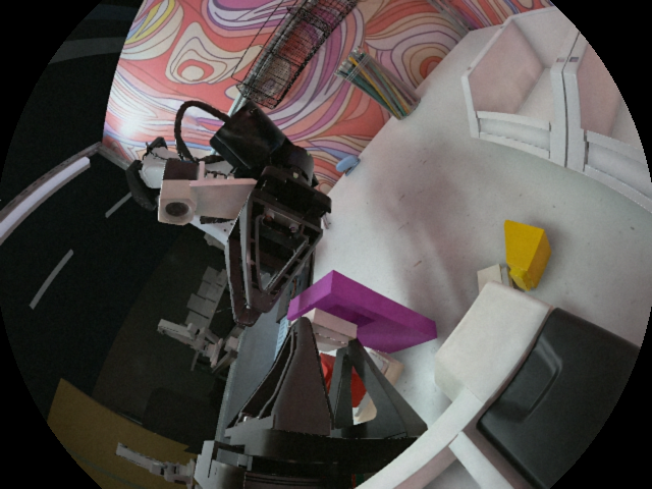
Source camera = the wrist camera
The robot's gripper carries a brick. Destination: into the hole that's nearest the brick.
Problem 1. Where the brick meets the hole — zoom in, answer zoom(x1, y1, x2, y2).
zoom(200, 250, 390, 440)
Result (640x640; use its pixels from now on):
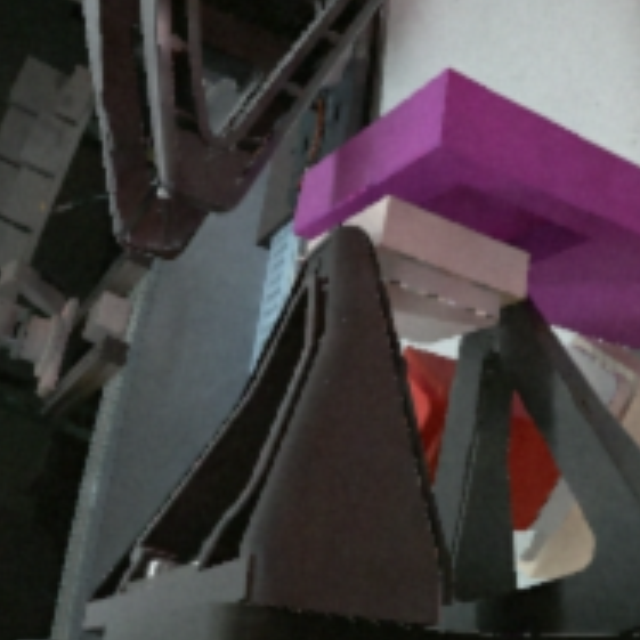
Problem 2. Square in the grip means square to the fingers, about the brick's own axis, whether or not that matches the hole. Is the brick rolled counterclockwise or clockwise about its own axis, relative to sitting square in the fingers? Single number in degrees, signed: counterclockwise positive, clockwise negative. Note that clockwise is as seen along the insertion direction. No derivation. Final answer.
-1.0
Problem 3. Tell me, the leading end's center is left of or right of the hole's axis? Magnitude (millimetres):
left, 12 mm
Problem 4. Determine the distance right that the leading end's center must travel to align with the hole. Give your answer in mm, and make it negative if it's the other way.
12
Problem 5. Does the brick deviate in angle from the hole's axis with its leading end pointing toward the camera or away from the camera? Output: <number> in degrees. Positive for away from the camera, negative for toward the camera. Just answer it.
0.1
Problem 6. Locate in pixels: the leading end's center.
(415, 249)
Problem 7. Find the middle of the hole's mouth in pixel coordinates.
(476, 238)
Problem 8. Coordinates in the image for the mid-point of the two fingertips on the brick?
(421, 273)
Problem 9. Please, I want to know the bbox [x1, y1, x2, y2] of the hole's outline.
[364, 182, 593, 281]
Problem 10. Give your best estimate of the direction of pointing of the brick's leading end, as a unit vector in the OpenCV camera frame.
[0.14, -0.71, 0.69]
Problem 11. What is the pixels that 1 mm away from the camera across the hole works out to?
2.1
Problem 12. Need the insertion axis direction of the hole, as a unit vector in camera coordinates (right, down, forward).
[0.11, -0.72, 0.69]
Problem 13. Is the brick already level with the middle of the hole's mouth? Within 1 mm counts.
no
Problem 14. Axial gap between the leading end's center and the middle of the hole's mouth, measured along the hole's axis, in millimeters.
5 mm
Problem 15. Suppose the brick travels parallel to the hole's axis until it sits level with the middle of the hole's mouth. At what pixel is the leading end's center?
(418, 227)
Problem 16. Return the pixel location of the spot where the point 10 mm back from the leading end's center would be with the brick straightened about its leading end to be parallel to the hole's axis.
(409, 295)
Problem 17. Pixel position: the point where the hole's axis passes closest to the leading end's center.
(474, 259)
